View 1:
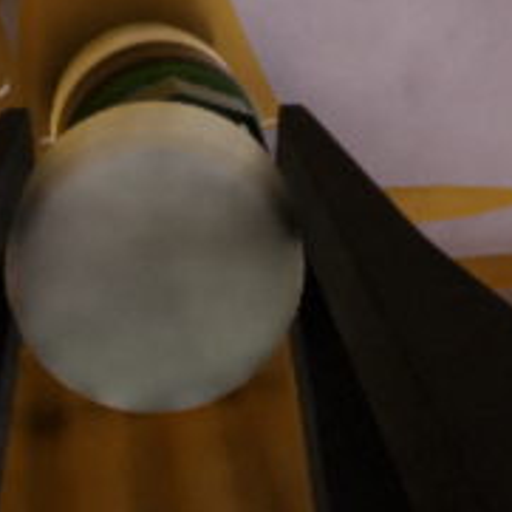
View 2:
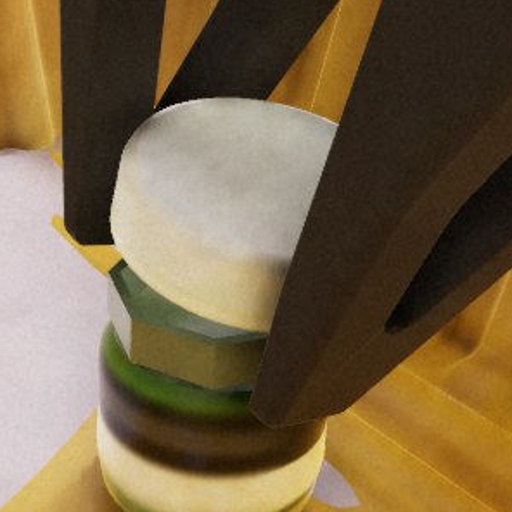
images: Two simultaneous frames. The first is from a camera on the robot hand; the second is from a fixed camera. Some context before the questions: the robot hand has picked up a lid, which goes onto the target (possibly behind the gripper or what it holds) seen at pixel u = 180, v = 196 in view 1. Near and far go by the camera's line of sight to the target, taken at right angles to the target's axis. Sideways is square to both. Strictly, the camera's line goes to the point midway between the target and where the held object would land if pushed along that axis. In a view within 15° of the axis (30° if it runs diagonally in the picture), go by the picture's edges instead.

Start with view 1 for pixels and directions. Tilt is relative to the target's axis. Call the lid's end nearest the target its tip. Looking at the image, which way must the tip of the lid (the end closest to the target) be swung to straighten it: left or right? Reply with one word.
left
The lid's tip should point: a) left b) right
a
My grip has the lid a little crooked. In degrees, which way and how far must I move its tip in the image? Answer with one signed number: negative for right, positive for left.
11.3°
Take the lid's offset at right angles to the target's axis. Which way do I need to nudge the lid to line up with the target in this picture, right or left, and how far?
Right, 4.4 mm
